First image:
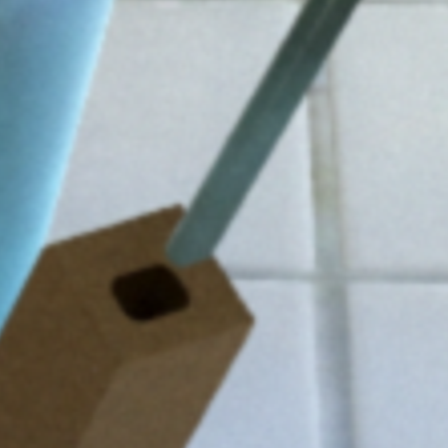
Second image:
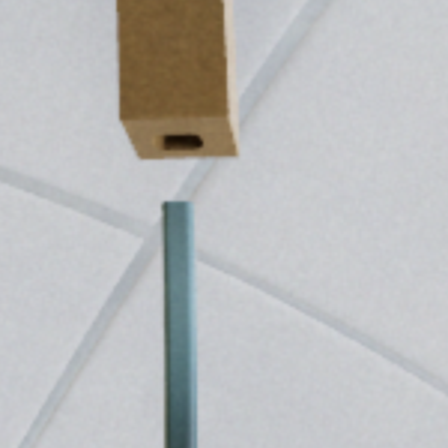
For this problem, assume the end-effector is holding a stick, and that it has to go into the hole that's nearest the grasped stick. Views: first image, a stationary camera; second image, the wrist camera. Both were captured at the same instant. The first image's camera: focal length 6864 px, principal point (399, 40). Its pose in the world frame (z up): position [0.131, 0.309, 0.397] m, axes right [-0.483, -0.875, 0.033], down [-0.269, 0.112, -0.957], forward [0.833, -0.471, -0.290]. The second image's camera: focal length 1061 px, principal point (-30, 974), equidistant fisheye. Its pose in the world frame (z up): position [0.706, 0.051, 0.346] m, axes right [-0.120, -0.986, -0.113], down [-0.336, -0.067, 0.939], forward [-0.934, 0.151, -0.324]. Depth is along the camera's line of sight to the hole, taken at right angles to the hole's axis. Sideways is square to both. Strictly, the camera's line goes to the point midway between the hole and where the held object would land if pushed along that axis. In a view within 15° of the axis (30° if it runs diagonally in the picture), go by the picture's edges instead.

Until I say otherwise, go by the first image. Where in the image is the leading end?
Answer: (188, 250)

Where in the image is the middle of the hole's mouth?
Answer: (150, 293)

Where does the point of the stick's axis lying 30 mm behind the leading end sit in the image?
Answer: (303, 52)

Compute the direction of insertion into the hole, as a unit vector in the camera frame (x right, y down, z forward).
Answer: [-0.32, 0.59, 0.74]

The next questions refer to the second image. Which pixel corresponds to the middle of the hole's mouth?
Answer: (177, 142)

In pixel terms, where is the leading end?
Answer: (177, 204)

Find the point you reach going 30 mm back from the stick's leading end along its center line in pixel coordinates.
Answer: (180, 404)

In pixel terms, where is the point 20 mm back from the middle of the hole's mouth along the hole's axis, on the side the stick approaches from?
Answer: (179, 268)

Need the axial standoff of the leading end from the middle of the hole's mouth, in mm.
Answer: 9 mm

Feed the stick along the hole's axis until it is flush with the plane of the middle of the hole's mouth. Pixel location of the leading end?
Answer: (176, 147)

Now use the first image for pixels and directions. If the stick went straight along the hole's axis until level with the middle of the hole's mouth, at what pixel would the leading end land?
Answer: (156, 311)

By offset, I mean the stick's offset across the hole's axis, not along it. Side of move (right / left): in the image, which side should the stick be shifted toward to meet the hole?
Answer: Left

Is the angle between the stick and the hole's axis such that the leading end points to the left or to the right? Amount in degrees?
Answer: Left, 1.2°

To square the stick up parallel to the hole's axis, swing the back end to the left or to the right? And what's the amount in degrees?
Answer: Left, 1.2°
